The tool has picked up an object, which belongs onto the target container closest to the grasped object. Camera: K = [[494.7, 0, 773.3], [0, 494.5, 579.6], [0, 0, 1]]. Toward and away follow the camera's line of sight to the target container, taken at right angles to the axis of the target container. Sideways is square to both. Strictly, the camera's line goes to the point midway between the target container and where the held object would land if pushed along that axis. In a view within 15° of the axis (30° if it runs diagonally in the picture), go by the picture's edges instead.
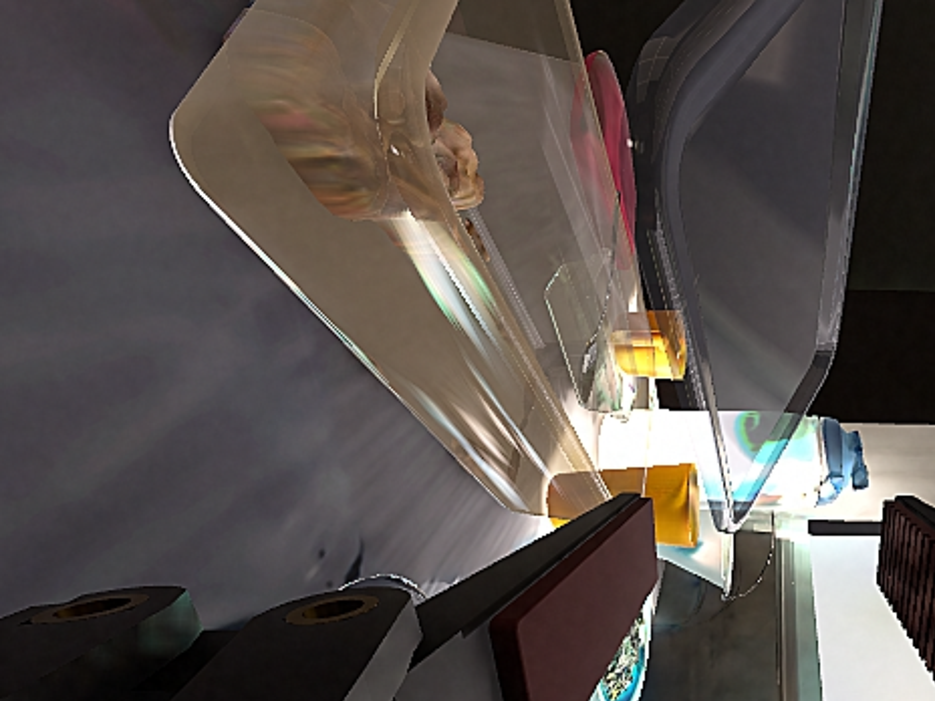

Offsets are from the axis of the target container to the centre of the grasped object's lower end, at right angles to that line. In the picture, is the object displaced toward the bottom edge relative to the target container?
No
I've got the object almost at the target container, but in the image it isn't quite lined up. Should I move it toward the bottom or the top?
bottom
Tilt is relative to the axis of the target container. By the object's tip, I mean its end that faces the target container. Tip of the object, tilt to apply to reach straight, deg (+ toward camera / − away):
21°
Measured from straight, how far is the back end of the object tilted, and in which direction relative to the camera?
21°, toward the camera
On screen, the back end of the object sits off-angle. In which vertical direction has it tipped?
Down
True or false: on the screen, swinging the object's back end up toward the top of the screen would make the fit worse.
False
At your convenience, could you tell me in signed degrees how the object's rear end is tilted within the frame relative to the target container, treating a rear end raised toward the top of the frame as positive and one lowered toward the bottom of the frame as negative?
-16°
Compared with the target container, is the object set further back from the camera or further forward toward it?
Further forward
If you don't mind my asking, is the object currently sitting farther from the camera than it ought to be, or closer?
closer
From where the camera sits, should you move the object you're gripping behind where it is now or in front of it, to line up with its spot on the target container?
Behind
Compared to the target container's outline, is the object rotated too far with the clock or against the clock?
against
